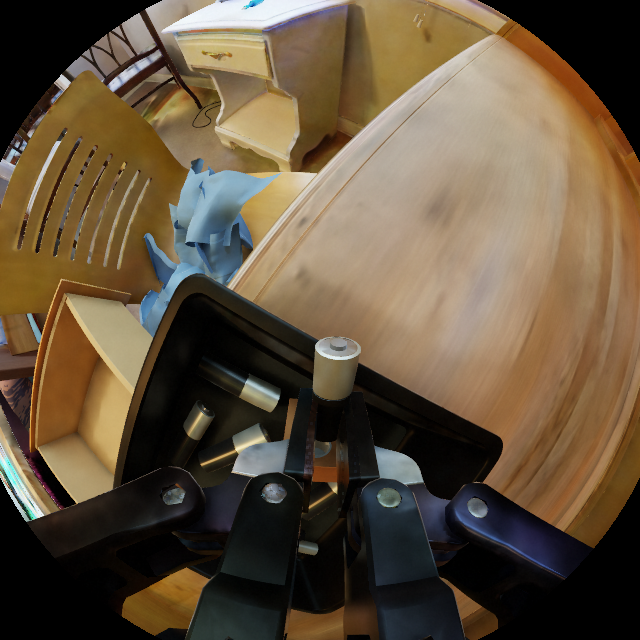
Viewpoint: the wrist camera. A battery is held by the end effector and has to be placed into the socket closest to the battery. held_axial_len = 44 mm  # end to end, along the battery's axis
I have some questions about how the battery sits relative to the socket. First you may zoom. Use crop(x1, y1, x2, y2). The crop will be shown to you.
crop(250, 340, 390, 480)
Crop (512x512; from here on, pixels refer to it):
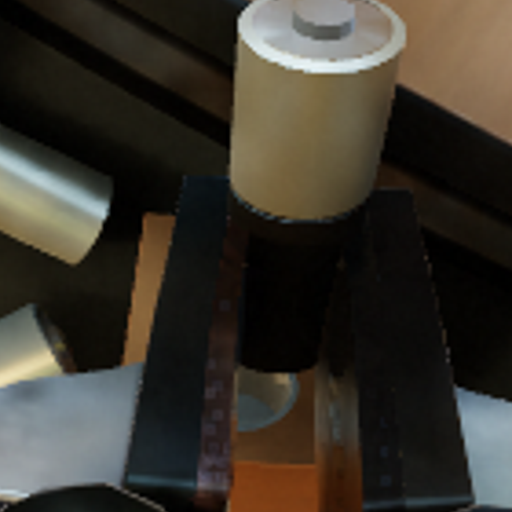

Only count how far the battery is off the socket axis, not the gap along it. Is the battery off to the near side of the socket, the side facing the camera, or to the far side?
near

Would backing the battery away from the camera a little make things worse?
No

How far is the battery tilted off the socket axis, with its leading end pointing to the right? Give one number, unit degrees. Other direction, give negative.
1

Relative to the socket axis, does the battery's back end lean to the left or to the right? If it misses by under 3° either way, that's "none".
none

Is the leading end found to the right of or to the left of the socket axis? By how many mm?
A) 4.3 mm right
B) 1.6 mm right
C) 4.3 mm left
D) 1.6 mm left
A

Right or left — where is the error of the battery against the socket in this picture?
Right

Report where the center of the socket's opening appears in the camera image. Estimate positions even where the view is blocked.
(230, 385)

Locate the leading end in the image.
(277, 339)

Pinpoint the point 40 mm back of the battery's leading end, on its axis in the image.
(319, 52)

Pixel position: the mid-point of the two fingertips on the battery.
(286, 260)

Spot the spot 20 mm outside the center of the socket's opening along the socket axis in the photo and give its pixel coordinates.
(241, 295)

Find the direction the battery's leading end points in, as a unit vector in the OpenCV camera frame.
[-0.06, 0.84, 0.55]

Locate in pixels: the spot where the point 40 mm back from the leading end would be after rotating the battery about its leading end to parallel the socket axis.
(326, 49)

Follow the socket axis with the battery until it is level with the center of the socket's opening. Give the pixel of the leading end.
(265, 404)
